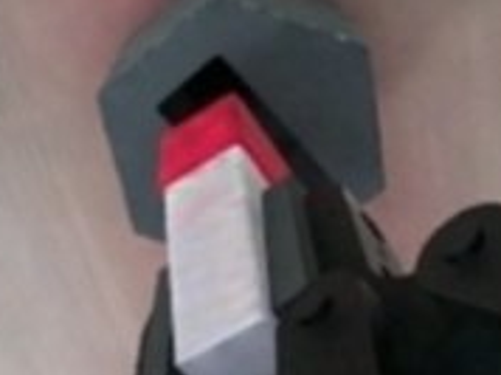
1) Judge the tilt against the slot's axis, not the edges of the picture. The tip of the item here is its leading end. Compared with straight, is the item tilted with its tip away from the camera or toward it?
It's tilted with its tip toward the camera.

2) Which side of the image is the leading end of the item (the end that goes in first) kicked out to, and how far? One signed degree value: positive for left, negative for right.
2°

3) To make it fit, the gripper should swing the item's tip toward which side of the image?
Right

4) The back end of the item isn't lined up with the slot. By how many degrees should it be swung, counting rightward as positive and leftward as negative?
-2°

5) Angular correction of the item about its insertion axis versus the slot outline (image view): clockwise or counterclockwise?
counterclockwise

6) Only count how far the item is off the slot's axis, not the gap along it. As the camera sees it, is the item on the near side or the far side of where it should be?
the far side

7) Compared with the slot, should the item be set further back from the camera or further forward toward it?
Further forward

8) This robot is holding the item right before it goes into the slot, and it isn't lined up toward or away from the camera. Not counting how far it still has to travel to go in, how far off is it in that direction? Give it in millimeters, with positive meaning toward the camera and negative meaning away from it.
-3.0 mm
